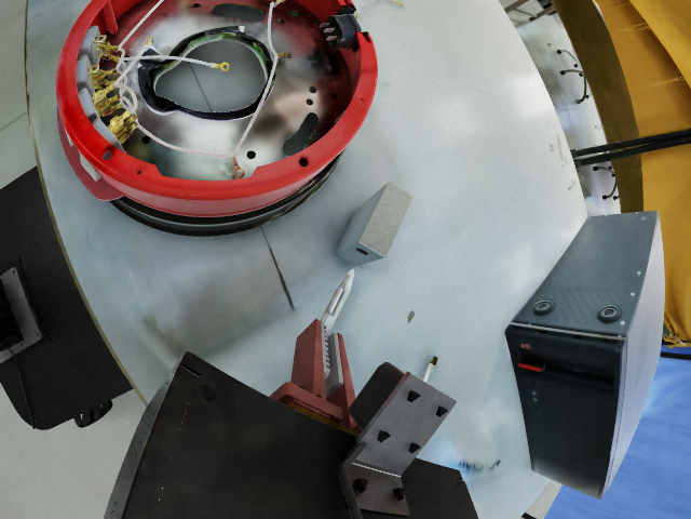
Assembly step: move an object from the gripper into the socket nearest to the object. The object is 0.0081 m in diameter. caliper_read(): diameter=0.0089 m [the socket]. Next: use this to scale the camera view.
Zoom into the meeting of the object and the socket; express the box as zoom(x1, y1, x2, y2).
zoom(300, 210, 410, 320)
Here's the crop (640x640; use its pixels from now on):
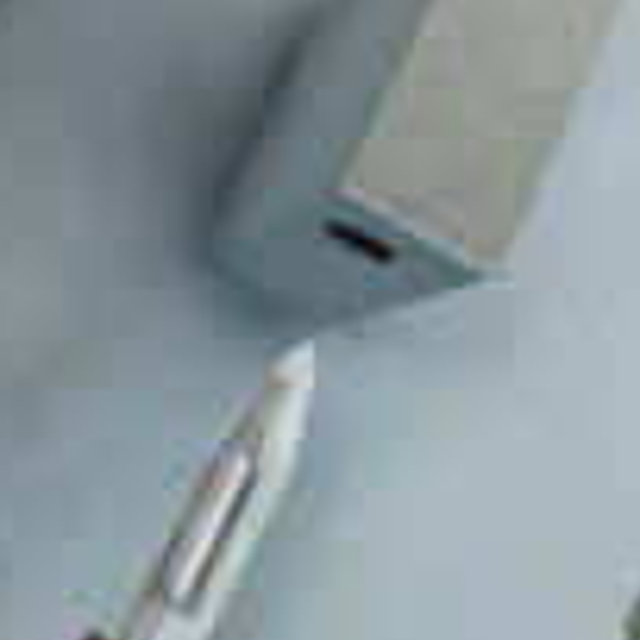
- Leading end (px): (309,344)
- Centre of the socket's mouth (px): (360,242)
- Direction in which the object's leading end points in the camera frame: [0.43, -0.81, 0.41]
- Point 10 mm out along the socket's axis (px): (322,319)
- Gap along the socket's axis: 13.2 mm
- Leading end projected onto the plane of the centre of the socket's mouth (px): (360,243)
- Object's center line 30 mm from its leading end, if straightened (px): (190,584)
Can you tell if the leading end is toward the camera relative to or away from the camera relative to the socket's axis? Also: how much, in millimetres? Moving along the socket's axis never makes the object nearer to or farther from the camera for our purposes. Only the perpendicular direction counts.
Unclear from this view: probably between 4.0 mm toward and 8.0 mm away. I'd look again from closer, or from another side.
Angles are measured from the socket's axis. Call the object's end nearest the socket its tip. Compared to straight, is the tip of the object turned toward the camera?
No
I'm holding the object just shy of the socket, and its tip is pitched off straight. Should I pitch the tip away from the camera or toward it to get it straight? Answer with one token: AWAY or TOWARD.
TOWARD
